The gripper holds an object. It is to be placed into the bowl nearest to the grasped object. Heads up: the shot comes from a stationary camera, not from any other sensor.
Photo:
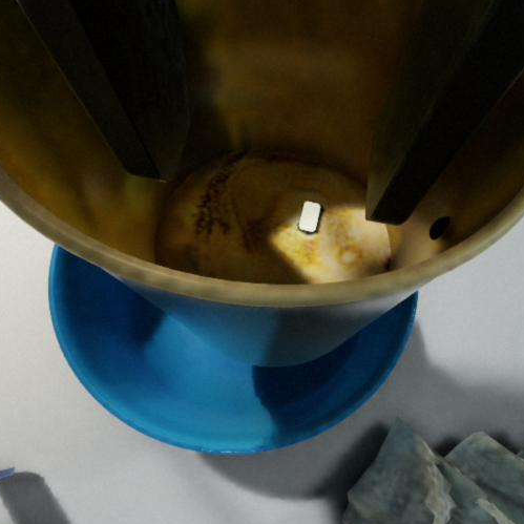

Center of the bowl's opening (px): (243, 258)
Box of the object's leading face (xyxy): [170, 180, 372, 367]
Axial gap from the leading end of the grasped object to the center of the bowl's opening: 2.1 mm
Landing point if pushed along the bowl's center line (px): (275, 267)
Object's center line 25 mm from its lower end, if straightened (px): (275, 210)
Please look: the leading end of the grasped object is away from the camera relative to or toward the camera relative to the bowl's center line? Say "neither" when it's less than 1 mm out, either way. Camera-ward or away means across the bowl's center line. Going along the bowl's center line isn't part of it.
Toward
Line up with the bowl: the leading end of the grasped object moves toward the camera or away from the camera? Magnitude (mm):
Away, 4.0 mm
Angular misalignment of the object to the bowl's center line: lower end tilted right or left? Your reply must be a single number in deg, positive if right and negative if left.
-1
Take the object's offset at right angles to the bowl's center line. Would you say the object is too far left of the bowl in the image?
No
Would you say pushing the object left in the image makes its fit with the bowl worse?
No
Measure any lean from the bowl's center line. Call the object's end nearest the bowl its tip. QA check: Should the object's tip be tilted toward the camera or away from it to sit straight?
The tip should be tilted 2° away from the camera.
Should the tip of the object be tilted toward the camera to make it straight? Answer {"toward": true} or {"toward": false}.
{"toward": false}
